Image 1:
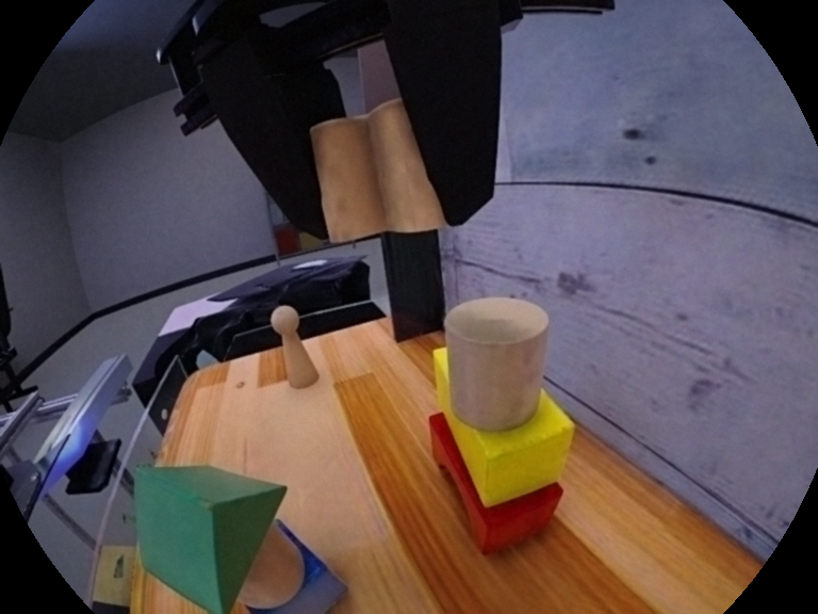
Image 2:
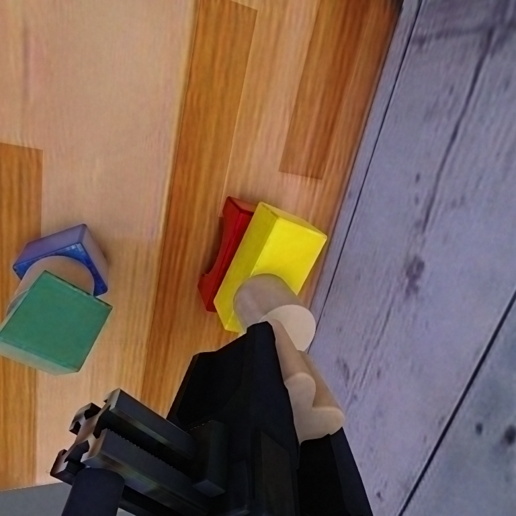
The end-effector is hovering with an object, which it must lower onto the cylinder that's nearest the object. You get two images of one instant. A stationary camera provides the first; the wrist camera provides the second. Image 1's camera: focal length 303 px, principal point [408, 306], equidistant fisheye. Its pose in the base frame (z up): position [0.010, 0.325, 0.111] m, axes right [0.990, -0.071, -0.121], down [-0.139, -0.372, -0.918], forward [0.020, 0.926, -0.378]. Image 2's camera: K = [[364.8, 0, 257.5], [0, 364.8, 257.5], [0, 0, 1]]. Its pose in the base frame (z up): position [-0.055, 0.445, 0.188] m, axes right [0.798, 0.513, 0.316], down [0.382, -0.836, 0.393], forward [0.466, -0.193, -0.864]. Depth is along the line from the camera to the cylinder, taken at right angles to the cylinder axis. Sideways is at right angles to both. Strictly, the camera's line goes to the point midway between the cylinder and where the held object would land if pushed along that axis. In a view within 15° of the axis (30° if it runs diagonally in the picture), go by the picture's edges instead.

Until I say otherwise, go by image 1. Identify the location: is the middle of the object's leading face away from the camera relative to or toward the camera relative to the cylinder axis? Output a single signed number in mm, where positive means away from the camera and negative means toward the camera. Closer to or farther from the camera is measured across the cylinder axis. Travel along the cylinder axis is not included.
-4.2
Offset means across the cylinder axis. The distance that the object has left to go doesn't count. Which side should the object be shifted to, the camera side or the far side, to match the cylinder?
The far side, 4.2 mm.
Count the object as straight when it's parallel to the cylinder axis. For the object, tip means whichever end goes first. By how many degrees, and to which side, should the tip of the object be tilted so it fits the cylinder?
3° to the left
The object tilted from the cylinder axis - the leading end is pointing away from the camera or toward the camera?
away
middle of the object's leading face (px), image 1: [400, 224]
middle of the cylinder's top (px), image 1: [496, 316]
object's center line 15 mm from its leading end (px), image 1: [387, 160]
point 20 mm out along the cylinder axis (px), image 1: [494, 242]
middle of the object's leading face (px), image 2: [262, 364]
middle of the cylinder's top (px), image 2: [284, 335]
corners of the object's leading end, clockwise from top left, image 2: [203, 367], [273, 313], [315, 361], [252, 409]
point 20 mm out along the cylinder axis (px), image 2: [305, 367]
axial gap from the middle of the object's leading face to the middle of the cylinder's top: 26.8 mm
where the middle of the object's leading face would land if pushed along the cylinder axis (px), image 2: [239, 318]
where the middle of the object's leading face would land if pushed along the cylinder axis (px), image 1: [413, 328]
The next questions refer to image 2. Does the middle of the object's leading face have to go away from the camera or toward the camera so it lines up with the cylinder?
away
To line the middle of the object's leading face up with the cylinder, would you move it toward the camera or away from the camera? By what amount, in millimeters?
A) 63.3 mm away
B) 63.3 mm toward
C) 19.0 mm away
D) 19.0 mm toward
C
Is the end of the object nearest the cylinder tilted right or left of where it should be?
right
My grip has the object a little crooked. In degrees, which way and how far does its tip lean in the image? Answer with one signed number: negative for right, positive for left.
-3°
